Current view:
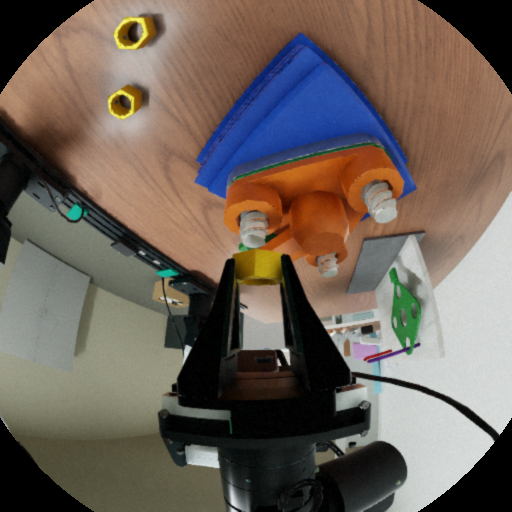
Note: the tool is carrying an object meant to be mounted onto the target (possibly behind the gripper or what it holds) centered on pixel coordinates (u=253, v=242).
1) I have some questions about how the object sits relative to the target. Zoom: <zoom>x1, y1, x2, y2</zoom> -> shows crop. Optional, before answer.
<zoom>210, 210, 310, 310</zoom>
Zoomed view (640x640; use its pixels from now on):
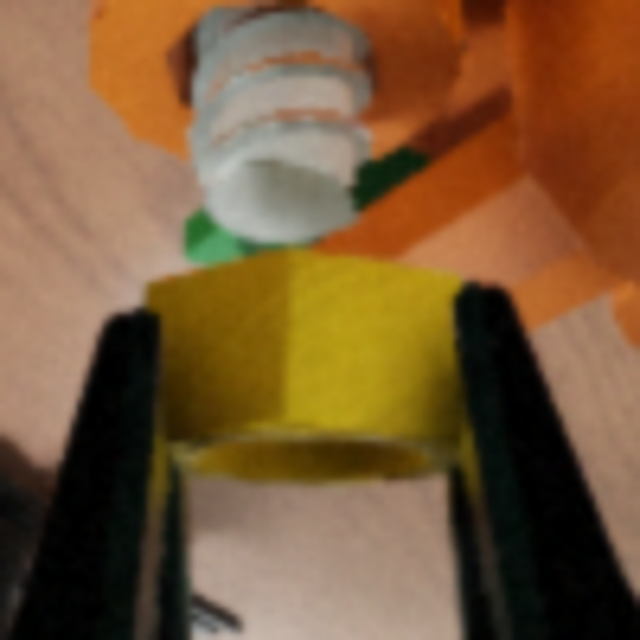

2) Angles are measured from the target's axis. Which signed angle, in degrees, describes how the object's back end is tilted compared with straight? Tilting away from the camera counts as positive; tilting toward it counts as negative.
+12°

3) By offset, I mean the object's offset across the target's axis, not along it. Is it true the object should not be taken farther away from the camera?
No

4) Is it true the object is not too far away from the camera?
Yes

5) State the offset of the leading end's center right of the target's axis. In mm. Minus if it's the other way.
3.4

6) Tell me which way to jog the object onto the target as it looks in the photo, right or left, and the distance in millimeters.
Left, 3.4 millimeters
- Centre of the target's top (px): (279, 205)
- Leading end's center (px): (310, 301)
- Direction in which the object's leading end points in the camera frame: [0.01, -0.95, 0.30]
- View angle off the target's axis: 57 deg
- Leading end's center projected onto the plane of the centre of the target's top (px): (311, 185)
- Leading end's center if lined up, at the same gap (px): (277, 320)
